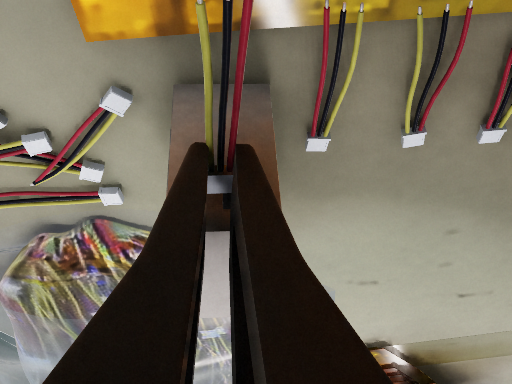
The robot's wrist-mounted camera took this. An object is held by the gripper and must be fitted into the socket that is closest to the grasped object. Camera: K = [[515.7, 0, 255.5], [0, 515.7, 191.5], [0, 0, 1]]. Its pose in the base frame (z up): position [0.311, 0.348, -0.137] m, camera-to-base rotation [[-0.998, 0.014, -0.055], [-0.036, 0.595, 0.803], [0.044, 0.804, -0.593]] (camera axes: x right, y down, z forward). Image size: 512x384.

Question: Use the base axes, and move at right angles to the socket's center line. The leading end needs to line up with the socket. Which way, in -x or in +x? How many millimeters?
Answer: -x, 5.0 mm
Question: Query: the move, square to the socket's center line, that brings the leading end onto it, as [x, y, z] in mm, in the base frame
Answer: [-5.0, 0.0, -1.3]
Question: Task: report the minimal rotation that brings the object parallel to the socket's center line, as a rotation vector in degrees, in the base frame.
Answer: [0, 0, 4]
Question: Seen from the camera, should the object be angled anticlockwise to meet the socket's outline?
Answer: No
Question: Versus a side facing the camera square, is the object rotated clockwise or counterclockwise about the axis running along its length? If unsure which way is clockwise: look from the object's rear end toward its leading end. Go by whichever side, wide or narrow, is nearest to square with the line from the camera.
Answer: counterclockwise
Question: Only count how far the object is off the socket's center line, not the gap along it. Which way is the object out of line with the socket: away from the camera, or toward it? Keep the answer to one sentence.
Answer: It is out of line toward the camera.
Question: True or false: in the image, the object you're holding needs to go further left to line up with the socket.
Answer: False
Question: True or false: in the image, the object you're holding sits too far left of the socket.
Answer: True
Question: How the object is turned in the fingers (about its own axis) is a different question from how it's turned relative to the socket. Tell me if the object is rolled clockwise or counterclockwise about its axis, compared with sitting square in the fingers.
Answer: counterclockwise
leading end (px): (219, 189)
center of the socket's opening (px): (242, 200)
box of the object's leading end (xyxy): [203, 183, 234, 195]
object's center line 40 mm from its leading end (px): (231, 25)
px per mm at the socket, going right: 4.6
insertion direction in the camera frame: [-0.04, 0.59, 0.80]
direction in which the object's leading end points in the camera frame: [-0.10, 0.60, 0.80]
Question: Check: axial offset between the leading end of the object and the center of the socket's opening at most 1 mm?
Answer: no
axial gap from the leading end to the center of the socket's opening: 5.9 mm
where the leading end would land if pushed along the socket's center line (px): (219, 205)
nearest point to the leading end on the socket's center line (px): (242, 183)
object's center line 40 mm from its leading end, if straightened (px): (213, 25)
